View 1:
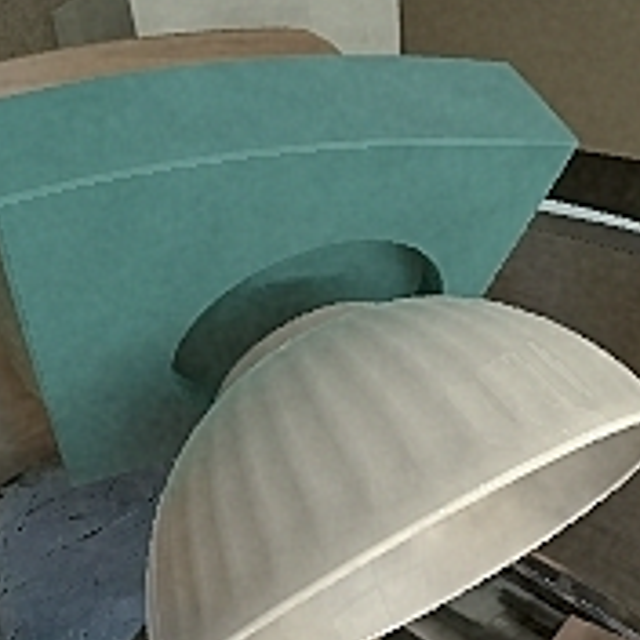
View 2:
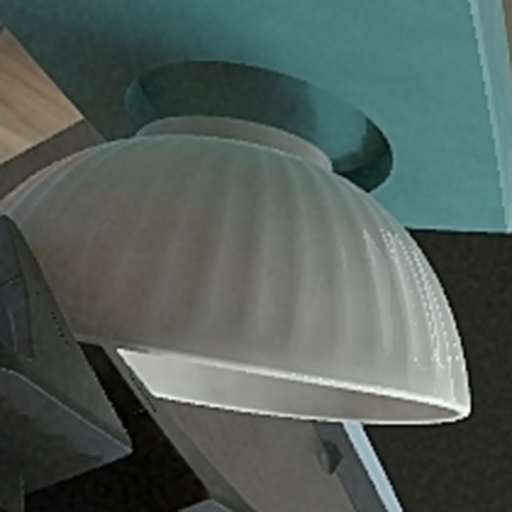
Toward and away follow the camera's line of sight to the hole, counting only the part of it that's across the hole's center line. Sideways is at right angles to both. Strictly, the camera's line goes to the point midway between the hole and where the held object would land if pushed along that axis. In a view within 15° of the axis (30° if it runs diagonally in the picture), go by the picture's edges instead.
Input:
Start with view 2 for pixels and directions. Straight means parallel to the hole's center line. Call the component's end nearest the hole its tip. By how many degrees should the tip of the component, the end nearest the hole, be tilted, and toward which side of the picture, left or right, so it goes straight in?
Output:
6° to the right
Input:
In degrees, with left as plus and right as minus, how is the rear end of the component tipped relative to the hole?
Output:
-6°
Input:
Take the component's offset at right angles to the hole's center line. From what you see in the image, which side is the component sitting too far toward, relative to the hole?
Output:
The left
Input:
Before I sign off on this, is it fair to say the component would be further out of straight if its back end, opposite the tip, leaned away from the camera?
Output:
Yes
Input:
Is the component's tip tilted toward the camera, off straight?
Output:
Yes.
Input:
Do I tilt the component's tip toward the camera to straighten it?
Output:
No.
